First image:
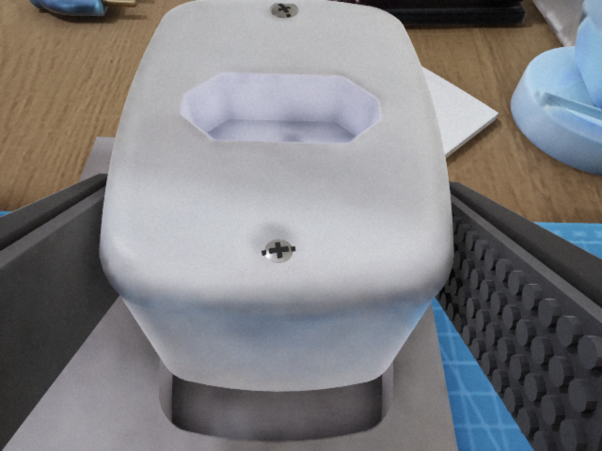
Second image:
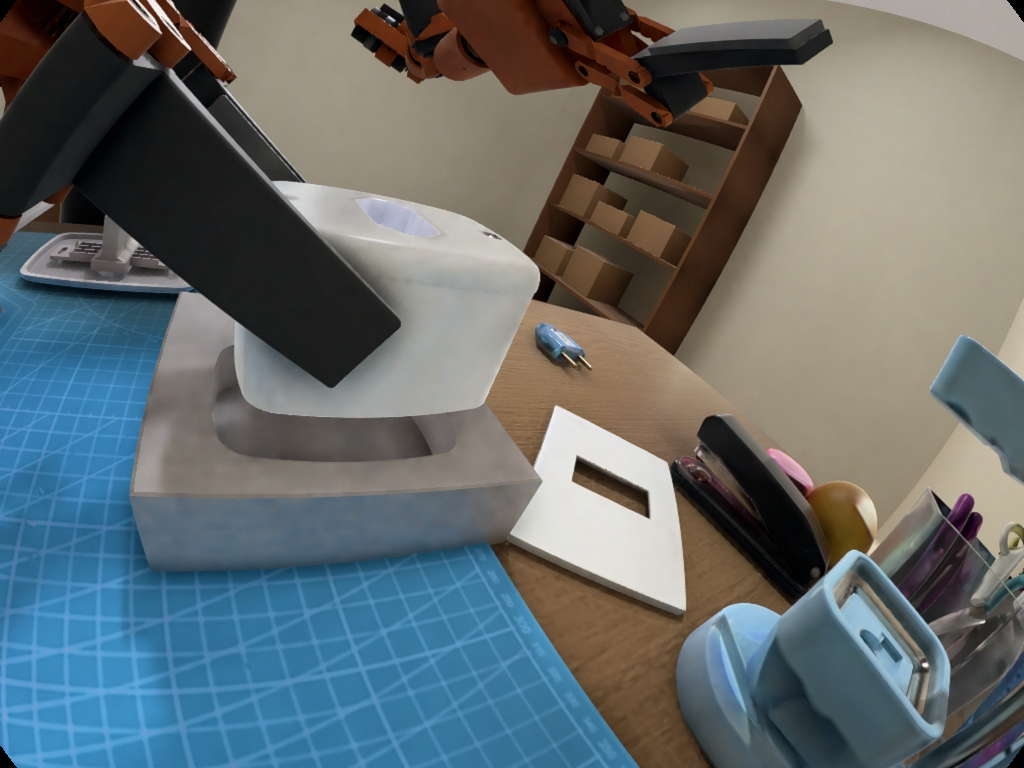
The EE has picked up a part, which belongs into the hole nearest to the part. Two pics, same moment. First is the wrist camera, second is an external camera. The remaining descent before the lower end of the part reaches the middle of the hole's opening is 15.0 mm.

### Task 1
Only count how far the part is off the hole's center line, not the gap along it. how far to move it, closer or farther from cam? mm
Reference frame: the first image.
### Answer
closer, 5 mm
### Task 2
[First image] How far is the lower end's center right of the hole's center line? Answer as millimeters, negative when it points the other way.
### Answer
0
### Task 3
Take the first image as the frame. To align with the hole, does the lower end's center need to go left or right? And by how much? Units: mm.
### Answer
0 mm
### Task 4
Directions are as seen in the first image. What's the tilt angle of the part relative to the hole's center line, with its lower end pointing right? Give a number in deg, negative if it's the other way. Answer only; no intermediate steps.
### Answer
0
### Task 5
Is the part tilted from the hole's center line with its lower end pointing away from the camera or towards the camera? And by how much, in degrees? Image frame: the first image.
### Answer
4° away
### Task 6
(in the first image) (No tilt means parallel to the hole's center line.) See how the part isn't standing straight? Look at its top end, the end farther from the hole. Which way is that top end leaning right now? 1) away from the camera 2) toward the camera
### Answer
2
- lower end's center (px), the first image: (280, 243)
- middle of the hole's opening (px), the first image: (278, 289)
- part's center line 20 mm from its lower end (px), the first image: (281, 196)
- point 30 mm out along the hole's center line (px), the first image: (278, 223)
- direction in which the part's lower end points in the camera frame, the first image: [-0.04, 0.58, 0.82]
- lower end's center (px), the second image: (358, 358)
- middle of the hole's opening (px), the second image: (332, 395)
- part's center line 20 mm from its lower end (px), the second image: (371, 302)
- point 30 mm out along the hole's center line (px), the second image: (353, 314)
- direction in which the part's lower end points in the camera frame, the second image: [-0.36, 0.81, 0.46]
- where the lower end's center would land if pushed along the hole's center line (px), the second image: (348, 396)
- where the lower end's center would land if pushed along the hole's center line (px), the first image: (280, 273)
